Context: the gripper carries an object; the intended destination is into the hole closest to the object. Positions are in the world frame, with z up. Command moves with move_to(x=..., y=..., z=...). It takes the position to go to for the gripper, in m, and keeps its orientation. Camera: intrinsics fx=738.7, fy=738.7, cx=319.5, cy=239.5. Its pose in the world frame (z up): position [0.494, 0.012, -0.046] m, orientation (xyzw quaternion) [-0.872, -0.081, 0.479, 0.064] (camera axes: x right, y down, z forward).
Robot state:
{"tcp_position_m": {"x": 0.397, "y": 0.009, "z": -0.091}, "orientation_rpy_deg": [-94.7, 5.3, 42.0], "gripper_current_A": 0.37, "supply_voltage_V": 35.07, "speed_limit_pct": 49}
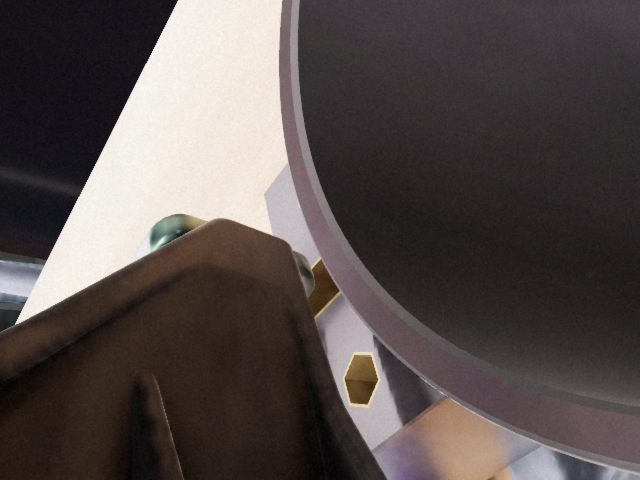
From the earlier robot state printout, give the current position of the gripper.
{"x": 0.397, "y": 0.009, "z": -0.091}
